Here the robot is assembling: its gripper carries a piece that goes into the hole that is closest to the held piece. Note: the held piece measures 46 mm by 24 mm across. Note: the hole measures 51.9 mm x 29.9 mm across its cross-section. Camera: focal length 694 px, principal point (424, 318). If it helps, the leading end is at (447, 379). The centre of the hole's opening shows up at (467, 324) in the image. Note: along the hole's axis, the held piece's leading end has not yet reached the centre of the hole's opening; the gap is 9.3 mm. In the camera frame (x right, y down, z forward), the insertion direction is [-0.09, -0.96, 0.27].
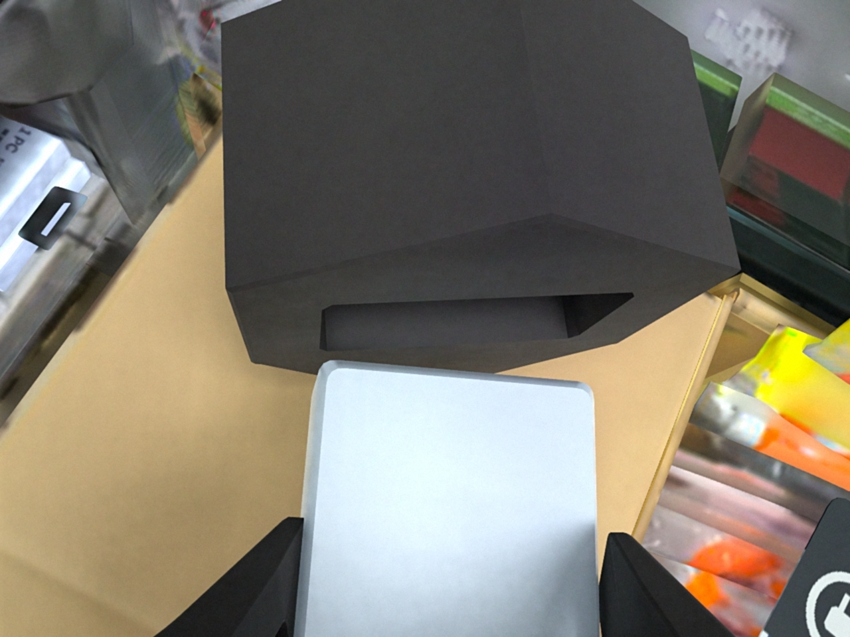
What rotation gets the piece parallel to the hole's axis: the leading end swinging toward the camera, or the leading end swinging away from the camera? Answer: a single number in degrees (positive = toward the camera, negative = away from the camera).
1
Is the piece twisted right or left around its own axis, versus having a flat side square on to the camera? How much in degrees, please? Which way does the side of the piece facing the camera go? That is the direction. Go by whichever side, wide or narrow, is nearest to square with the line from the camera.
13 degrees right
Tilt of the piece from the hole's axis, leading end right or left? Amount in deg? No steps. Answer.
8 degrees right
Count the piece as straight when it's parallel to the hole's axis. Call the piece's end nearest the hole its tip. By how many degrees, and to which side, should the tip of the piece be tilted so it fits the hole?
8° to the left
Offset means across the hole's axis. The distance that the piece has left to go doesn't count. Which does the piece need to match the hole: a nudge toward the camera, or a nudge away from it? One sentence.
It needs a nudge toward the camera.
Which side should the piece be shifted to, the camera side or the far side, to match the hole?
The camera side, 1 mm.
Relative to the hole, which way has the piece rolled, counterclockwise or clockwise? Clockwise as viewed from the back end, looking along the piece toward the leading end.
Clockwise
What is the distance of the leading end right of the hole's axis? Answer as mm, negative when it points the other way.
-5
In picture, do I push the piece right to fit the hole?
Yes
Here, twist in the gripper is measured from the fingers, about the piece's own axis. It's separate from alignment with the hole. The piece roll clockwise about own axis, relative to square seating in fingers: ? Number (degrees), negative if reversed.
13
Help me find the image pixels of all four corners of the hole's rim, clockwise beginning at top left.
(322, 305), (641, 291), (574, 338), (319, 351)
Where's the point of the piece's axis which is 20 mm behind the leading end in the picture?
(443, 496)
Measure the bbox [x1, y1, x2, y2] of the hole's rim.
[319, 291, 641, 351]
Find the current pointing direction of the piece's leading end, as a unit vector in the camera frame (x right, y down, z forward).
[0.04, -0.96, 0.28]
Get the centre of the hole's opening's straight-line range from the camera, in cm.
12.4 cm
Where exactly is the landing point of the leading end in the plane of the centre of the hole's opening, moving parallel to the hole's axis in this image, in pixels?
(442, 328)
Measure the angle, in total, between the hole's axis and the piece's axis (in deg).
8
